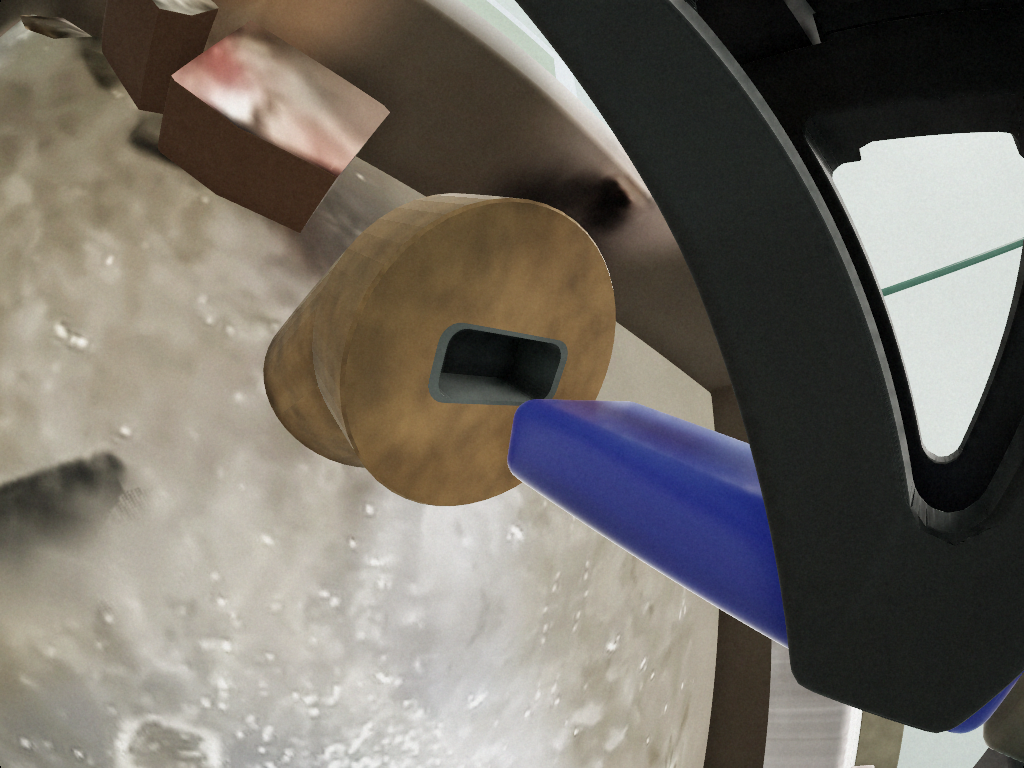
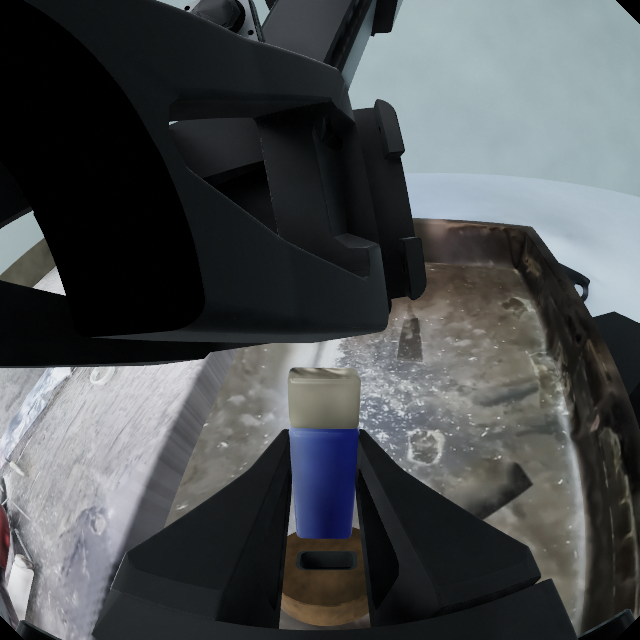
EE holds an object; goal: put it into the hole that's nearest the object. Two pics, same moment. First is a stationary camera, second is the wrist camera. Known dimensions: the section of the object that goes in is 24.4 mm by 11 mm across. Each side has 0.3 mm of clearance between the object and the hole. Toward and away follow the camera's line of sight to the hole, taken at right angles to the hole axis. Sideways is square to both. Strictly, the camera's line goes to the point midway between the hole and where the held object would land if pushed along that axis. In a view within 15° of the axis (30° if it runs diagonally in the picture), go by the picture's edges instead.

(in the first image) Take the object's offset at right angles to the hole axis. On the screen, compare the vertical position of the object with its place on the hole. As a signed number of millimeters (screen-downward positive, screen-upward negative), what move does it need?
-2.7 mm
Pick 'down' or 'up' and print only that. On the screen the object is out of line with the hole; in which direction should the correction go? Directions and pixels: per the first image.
up
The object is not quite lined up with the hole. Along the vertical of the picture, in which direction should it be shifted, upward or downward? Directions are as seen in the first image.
Upward
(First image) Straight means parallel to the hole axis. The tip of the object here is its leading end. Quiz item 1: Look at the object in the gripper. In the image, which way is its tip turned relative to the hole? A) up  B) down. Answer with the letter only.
B
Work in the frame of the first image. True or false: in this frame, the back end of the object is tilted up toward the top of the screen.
True
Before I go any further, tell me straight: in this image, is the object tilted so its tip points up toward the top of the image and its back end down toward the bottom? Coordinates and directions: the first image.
No
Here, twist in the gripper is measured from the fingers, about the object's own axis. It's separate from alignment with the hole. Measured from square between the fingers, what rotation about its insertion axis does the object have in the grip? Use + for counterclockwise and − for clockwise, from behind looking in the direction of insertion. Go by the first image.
-1.7°
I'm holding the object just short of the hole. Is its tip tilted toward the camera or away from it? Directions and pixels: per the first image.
Away from the camera.
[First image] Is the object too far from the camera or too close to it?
Too far from the camera, by 1.4 mm.
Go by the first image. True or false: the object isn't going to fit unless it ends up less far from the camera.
True
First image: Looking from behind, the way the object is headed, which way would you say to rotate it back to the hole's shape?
Clockwise.
